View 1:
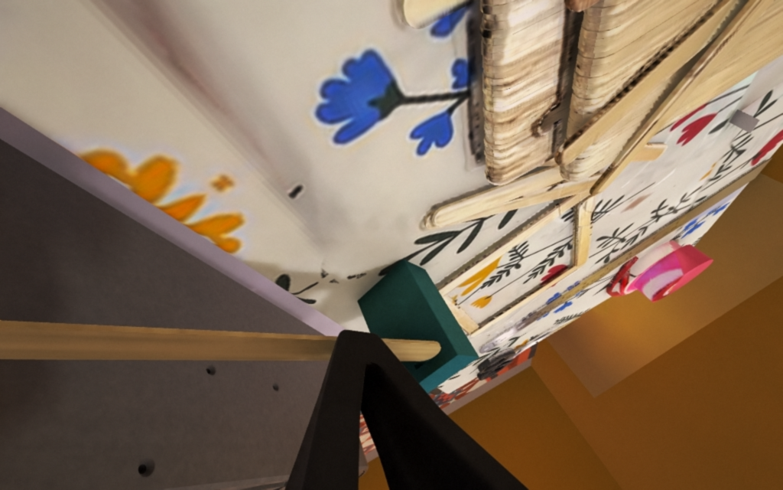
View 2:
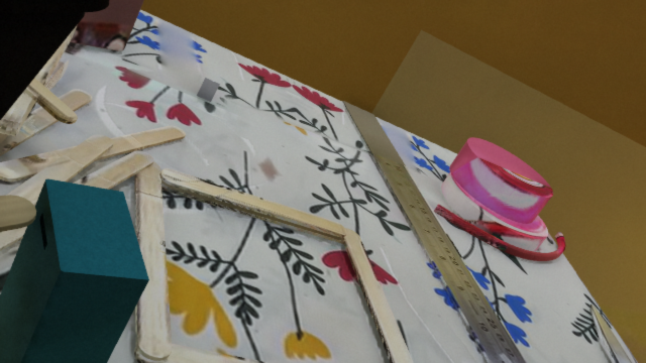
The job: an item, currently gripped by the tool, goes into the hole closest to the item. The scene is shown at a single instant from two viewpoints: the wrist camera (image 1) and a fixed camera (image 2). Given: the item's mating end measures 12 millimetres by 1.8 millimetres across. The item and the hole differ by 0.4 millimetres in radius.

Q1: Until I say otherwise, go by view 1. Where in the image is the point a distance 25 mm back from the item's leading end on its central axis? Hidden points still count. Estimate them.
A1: (387, 350)
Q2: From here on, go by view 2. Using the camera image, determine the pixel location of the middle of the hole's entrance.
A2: (43, 231)
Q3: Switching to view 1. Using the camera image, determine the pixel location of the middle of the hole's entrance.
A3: (425, 359)
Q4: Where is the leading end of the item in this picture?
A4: (437, 351)
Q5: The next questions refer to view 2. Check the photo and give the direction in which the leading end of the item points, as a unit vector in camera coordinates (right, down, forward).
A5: [0.70, -0.14, 0.70]
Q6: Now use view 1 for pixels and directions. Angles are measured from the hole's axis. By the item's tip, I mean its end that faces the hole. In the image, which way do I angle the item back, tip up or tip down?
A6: Tip down
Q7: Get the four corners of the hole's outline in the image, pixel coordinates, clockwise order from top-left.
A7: (413, 364), (434, 348), (437, 354), (416, 370)
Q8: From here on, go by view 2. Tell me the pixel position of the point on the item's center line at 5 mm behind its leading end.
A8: (15, 211)
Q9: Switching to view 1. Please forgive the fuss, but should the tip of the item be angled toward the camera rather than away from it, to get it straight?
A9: No
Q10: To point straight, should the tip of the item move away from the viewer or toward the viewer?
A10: away
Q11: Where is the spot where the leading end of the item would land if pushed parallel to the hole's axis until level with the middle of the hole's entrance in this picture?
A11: (439, 351)
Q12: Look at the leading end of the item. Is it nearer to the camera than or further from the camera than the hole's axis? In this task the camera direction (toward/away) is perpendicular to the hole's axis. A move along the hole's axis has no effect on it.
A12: Nearer
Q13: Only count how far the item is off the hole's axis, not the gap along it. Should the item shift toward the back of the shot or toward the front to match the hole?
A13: Toward the back
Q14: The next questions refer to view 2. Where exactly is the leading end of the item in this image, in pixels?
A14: (34, 207)
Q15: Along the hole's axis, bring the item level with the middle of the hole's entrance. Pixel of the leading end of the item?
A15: (41, 208)
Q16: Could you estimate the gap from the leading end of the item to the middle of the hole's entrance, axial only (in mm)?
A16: 2.0
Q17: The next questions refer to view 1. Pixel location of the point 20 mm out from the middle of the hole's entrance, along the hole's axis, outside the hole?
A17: (398, 357)
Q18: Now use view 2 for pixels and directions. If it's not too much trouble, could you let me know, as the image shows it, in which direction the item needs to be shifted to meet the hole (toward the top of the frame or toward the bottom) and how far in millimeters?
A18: Toward the bottom of the frame, 5.6 mm
